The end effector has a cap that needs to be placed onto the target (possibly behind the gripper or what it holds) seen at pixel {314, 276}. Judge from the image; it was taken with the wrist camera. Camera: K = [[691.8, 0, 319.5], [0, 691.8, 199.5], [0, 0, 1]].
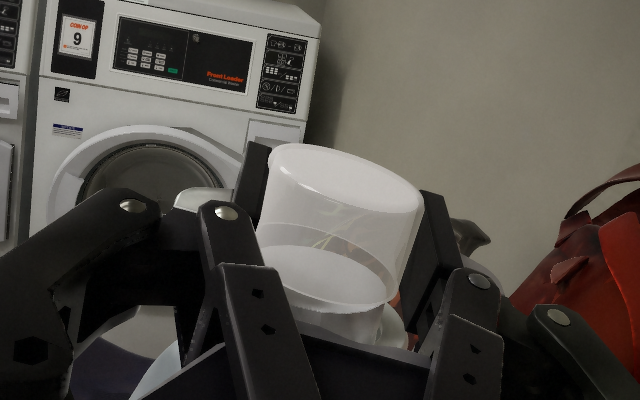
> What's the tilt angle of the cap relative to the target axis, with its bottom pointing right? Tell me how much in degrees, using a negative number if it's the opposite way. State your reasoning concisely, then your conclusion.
Bottom at (319, 261)
20 mm back along its center line: (342, 195)
If it were straight, that would be at (334, 193)
The difference has a component of 7.7 px right
At about 3.75 px/mm, that's 7.7 / 3.75 = 2.1 mm
Its upper end leans asin(2.1 / 20) = 6° that way, so its bottom points left
Final answer: -6
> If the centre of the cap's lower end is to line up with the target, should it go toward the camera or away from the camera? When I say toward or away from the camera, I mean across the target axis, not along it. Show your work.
Bottom at (319, 261), target at (314, 276)
Gap along the axis ≈ 2.9 mm
Pushed straight on, it lands at (317, 270)
Its miss has a component of 5.9 px away from the camera
Scale that way ≈ 1.49 px/mm
Offset = 5.9 / 1.49 = 4.0 mm
Final answer: toward
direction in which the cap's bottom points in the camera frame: [-0.30, 0.90, 0.32]
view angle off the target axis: 66°
